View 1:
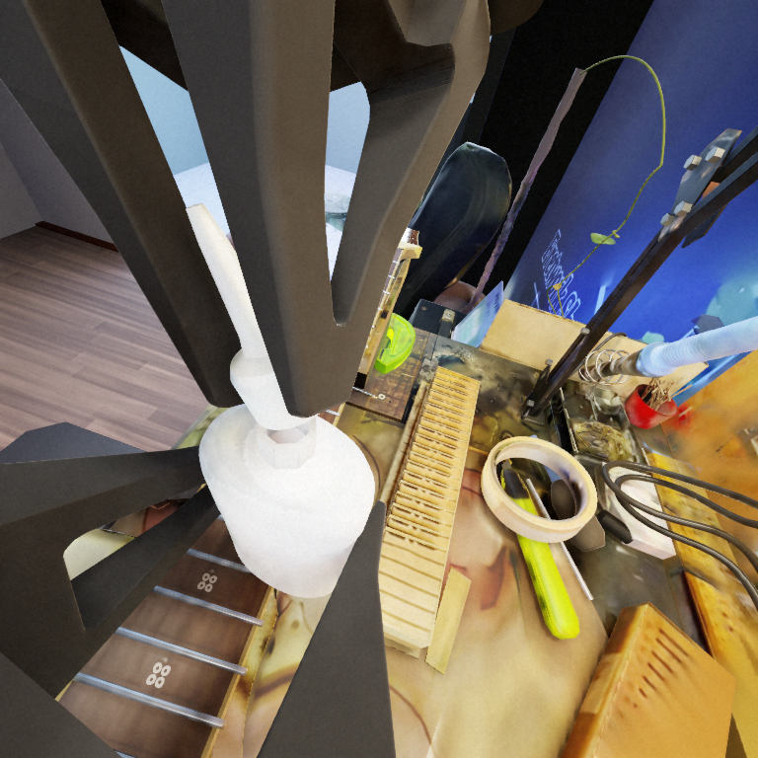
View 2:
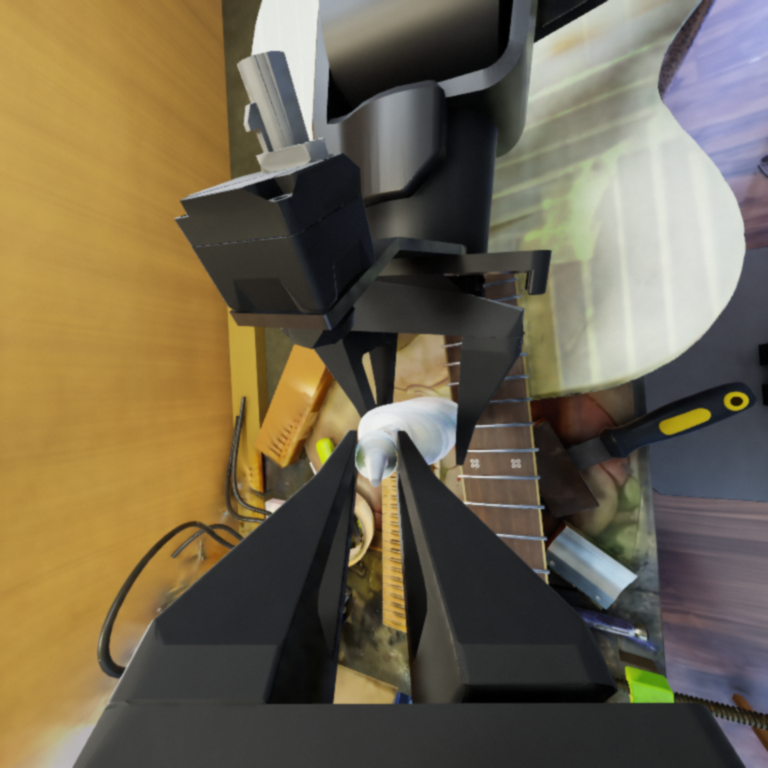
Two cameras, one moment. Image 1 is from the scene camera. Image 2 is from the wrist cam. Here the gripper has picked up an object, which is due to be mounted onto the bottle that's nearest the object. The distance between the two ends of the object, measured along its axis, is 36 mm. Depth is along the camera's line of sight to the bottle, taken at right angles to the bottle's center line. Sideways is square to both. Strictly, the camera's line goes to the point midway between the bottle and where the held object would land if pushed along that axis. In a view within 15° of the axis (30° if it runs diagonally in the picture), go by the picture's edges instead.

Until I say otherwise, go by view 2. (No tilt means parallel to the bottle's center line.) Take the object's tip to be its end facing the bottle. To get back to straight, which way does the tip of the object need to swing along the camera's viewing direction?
Toward the camera

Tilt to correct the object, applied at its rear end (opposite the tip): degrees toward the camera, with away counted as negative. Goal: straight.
-22°

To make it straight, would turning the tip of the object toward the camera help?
Yes

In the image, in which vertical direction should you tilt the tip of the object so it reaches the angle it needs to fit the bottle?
Down

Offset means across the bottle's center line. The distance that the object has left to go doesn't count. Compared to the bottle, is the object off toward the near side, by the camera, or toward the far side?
Toward the far side, 1.5 mm.

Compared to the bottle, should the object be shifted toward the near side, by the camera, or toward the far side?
Toward the near side, 1.5 mm.

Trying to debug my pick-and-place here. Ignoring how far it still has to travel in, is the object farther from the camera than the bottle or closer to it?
Farther

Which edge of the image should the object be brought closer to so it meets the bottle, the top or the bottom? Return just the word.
top

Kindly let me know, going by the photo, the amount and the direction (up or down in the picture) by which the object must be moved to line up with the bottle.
Up, 2.1 mm

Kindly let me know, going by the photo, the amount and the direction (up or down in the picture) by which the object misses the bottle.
Down, 2.1 mm
